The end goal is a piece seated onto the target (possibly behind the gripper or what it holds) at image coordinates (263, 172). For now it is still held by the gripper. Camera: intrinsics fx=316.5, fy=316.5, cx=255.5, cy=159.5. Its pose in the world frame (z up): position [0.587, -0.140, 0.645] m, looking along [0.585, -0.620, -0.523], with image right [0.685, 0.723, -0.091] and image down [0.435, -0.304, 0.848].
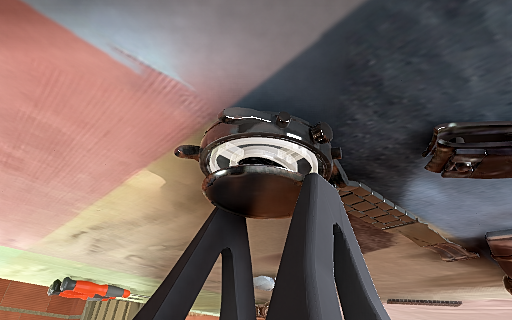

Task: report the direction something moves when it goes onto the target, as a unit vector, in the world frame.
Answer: [0.00, 0.00, -1.00]

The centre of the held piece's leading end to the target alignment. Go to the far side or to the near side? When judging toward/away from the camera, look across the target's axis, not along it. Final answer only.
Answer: near side

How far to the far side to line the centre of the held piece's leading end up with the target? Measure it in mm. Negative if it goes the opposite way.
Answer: -4

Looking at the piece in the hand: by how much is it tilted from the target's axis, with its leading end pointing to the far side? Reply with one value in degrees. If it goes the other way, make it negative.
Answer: 0

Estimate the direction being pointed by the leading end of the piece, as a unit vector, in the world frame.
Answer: [-0.01, -0.01, -1.00]

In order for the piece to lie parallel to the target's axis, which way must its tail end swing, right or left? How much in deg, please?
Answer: 1 degree left
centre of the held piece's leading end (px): [260, 192]
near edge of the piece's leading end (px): [263, 162]
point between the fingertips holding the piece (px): [271, 197]
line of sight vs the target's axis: 61 degrees
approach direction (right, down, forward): [0.09, -0.85, 0.52]
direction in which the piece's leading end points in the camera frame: [0.08, -0.85, 0.52]
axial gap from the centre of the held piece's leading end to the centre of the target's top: 5 mm
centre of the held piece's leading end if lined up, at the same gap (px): [261, 187]
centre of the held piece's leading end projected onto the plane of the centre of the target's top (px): [262, 178]
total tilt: 1 degree
